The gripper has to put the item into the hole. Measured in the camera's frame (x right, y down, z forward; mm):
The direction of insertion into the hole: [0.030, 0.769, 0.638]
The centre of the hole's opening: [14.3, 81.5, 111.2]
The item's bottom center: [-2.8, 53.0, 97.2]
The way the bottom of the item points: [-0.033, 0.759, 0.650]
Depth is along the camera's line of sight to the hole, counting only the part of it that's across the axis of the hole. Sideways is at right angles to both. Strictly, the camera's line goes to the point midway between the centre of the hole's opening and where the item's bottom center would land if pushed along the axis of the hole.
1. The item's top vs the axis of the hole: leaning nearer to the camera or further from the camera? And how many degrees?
Nearer, 1°

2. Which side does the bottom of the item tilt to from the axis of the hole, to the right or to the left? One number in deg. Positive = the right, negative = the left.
-4

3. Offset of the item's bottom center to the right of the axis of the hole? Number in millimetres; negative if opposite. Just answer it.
-16.5

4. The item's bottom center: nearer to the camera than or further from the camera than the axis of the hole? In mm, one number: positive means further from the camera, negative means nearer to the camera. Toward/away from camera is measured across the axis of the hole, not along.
6.5
